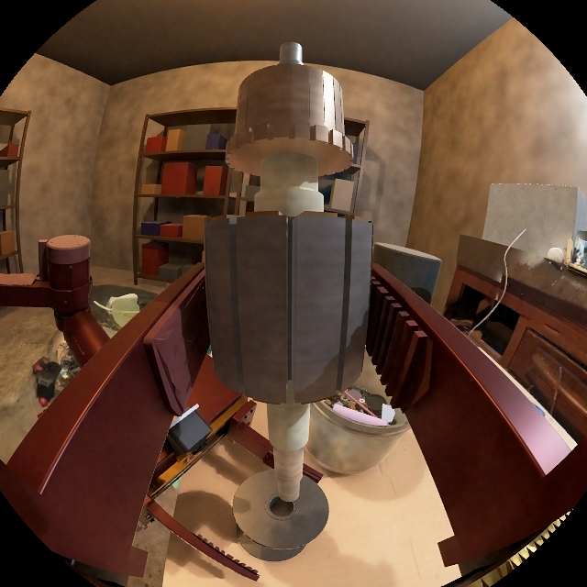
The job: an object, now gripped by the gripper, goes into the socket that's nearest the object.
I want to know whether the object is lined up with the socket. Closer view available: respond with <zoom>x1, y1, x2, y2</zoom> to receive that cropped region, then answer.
<zoom>220, 460, 320, 560</zoom>
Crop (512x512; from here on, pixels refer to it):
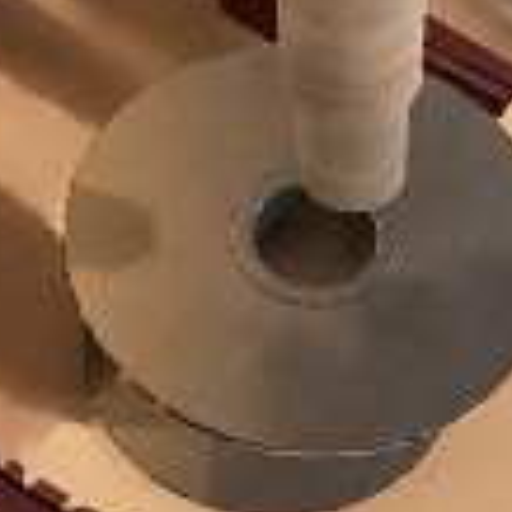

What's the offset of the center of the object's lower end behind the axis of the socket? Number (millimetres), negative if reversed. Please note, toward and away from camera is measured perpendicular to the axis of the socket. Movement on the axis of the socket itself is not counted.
-1.7

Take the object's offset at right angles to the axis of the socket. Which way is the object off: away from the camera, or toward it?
toward

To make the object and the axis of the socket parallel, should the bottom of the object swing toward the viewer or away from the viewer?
away

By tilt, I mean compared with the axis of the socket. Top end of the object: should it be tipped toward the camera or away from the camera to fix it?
toward

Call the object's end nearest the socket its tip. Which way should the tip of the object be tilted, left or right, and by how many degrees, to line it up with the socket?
Left, 9 degrees

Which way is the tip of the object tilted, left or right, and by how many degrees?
Right, 9 degrees
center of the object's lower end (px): [352, 176]
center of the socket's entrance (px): [315, 234]
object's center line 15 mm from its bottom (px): [352, 97]
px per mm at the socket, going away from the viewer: 7.5
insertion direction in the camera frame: [-0.14, 0.93, 0.33]
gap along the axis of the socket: 24.0 mm
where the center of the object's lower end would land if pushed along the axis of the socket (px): [325, 250]
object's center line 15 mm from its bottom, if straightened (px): [373, 115]
